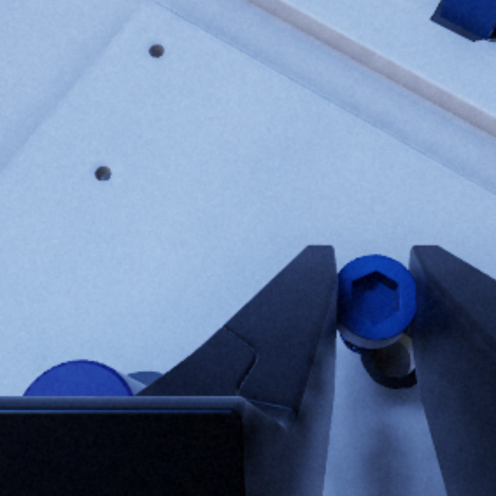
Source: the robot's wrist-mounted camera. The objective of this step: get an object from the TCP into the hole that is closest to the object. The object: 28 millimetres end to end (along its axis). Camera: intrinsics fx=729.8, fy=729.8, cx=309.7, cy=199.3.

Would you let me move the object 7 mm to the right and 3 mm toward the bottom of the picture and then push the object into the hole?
Yes. It's already straight, so go ahead.
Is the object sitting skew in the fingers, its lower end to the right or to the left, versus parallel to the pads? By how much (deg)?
0 deg
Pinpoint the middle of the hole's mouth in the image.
[395, 353]
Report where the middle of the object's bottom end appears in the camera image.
[361, 330]
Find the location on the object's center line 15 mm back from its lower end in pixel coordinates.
[368, 314]
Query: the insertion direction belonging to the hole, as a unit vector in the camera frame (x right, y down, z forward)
[-0.01, 0.34, 0.94]
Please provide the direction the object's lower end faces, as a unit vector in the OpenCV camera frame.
[-0.01, 0.34, 0.94]
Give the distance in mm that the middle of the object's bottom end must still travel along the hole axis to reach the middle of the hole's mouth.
Hard to tell when looking along the axis: about 3 to 18 mm. A look from the side would help.
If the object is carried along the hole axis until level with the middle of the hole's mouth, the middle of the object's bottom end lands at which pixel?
[357, 338]
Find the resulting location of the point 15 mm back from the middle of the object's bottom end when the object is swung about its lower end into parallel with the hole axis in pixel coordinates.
[369, 314]
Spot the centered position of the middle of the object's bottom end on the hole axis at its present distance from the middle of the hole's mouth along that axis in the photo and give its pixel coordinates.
[401, 346]
